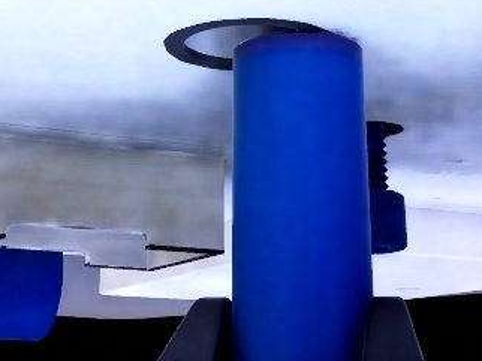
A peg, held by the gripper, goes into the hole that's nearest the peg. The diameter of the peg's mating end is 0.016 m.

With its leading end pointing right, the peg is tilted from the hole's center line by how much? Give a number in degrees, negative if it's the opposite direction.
0
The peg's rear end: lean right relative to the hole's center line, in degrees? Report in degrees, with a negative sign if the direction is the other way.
0
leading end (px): [297, 49]
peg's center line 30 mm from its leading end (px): [304, 303]
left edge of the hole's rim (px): [182, 47]
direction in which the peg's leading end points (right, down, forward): [0.01, -0.92, 0.40]
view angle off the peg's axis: 73°
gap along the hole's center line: 0 mm
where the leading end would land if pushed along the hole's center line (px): [297, 46]
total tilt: 0°
